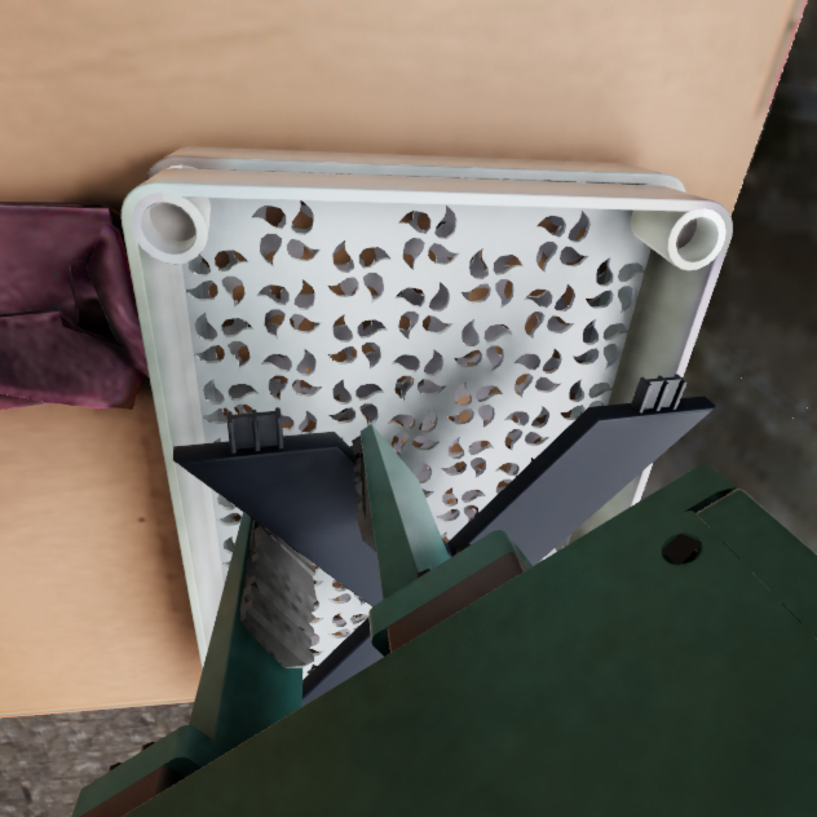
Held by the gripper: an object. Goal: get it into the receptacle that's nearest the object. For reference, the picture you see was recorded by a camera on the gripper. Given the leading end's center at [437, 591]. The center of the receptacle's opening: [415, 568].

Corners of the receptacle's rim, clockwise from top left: [129, 193], [732, 212], [549, 743], [228, 780]
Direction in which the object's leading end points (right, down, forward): [-0.25, -0.59, 0.77]
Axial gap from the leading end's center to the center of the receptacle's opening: 23.5 mm
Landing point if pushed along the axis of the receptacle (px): [425, 543]

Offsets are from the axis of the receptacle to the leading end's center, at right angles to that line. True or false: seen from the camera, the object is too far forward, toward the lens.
True

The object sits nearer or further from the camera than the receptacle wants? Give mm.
Nearer, 12.0 mm.

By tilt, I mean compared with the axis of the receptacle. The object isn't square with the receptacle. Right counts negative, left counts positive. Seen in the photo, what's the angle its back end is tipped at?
-5°

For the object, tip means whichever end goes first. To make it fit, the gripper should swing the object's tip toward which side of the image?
Right

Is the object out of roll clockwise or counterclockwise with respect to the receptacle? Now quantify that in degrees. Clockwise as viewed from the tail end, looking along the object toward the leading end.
0°

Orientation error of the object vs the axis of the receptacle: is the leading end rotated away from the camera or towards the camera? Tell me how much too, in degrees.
Towards, 5°

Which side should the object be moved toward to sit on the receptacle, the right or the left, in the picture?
left
